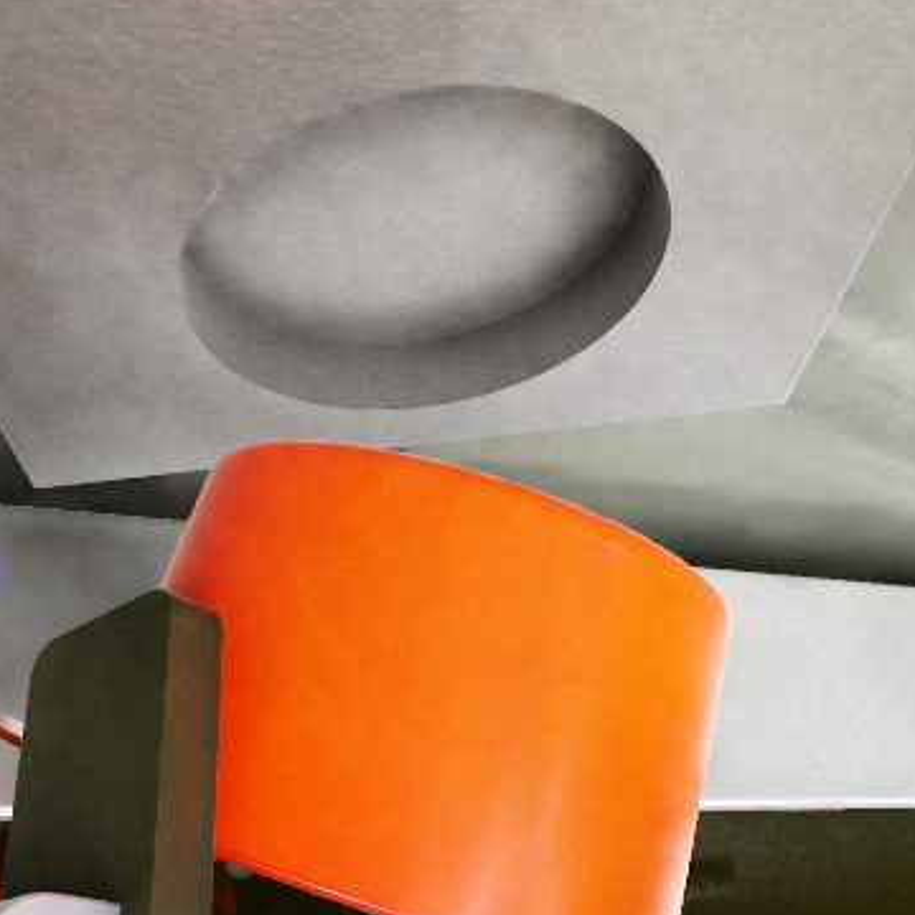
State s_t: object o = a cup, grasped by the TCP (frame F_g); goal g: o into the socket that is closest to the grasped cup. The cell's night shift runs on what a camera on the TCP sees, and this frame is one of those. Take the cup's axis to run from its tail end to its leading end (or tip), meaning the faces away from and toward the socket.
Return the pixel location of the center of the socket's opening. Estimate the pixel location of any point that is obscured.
[424, 276]
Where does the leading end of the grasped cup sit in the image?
[466, 542]
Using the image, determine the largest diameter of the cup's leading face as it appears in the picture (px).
533 px
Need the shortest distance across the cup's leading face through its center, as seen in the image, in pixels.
128 px
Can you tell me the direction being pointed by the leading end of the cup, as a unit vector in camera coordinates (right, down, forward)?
[0.31, -0.92, 0.24]
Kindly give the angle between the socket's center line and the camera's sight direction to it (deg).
52°
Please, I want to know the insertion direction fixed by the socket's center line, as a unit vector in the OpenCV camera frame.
[-0.11, -0.88, 0.47]
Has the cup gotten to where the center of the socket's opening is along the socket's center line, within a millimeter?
no
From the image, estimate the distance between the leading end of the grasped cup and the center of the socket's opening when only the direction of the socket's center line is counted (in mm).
39.0 mm
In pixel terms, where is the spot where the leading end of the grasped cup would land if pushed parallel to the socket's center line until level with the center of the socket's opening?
[420, 276]
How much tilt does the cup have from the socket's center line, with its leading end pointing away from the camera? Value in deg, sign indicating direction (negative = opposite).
-10
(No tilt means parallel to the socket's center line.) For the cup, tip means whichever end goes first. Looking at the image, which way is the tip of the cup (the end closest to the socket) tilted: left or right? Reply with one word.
right
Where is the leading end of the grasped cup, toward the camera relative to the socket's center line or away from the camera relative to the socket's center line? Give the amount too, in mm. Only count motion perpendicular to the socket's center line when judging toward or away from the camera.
toward, 0.3 mm
